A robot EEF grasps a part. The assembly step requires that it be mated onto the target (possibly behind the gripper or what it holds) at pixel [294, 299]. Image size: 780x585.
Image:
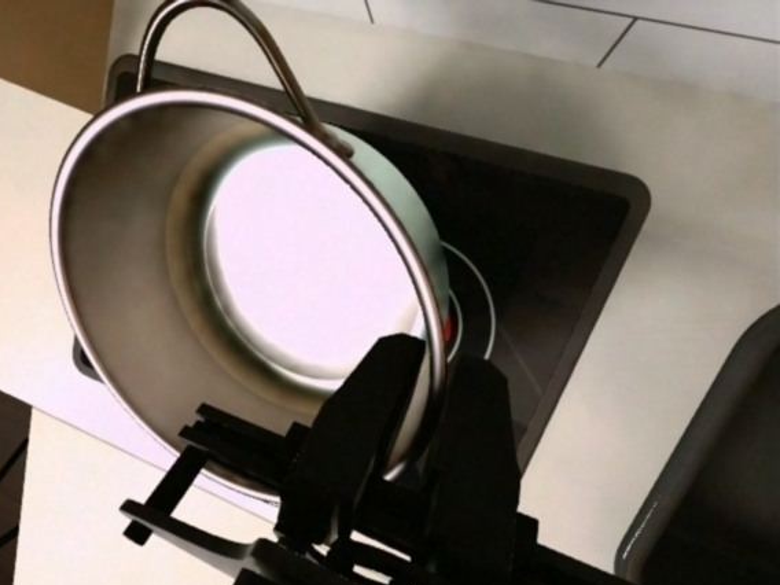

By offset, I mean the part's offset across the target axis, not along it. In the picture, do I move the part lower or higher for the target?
Move it lower in the picture.
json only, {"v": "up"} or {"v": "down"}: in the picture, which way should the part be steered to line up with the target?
{"v": "down"}
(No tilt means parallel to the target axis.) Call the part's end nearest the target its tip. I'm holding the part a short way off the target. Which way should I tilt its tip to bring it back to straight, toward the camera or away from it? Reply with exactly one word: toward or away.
away
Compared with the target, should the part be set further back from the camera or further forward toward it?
Further back
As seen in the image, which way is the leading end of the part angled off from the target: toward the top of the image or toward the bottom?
top
